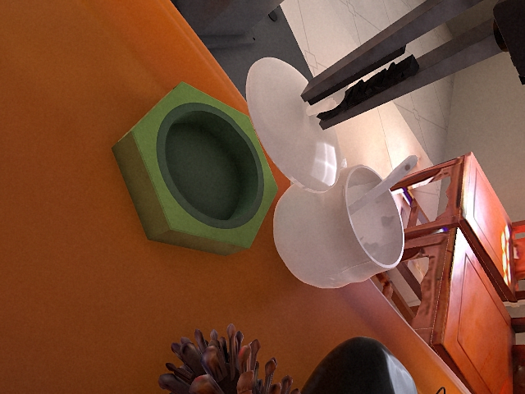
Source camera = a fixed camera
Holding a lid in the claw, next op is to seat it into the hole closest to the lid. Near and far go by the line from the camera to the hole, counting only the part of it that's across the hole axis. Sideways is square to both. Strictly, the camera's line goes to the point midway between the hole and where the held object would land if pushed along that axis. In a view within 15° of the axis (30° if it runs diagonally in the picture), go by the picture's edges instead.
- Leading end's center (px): [295, 125]
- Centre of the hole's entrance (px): [216, 164]
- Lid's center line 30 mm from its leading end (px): [344, 98]
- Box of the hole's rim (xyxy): [165, 110, 258, 220]
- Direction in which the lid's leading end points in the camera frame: [-0.74, 0.33, 0.59]
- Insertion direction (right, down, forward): [-0.69, 0.30, 0.66]
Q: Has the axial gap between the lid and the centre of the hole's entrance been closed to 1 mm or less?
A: No
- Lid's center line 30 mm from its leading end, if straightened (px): [342, 99]
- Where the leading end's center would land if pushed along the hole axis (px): [211, 172]
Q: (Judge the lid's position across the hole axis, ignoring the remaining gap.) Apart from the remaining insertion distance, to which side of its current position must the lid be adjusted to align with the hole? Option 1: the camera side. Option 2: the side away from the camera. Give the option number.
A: 2
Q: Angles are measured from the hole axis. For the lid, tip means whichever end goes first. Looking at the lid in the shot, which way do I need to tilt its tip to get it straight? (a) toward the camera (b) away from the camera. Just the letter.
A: b
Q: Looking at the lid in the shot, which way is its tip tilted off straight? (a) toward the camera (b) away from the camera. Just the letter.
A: a
